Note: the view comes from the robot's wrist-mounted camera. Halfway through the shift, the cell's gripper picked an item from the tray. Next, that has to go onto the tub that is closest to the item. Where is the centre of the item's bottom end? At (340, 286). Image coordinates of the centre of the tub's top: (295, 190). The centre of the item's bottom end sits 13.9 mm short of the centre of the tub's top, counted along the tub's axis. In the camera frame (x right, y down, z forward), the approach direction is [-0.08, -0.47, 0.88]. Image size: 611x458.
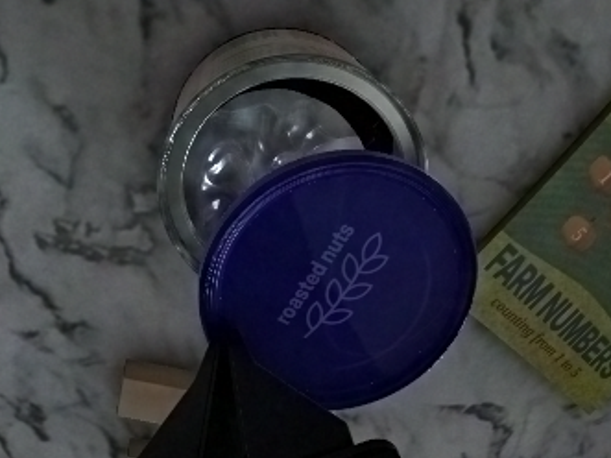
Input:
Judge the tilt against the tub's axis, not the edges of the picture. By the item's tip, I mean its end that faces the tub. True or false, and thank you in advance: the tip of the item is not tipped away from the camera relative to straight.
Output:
False

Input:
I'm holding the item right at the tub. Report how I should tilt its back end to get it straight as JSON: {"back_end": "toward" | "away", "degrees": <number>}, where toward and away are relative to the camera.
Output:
{"back_end": "away", "degrees": 2.4}

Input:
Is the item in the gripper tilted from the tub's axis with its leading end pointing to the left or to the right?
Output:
left

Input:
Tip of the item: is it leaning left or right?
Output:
Left.

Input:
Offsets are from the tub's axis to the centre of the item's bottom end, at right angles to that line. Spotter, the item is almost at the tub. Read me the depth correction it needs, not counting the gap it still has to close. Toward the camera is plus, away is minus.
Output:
+29 mm

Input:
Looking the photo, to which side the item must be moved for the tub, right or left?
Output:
Left

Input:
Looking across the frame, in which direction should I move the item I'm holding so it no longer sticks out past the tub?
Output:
To the left.
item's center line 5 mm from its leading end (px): (343, 294)
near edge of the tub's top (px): (253, 59)
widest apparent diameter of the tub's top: 273 px
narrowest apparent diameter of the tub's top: 249 px
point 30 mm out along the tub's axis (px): (307, 233)
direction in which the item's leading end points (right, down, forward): [-0.13, -0.41, 0.90]
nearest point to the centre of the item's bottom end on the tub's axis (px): (300, 209)
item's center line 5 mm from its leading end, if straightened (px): (342, 295)
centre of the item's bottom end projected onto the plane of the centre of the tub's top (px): (333, 265)
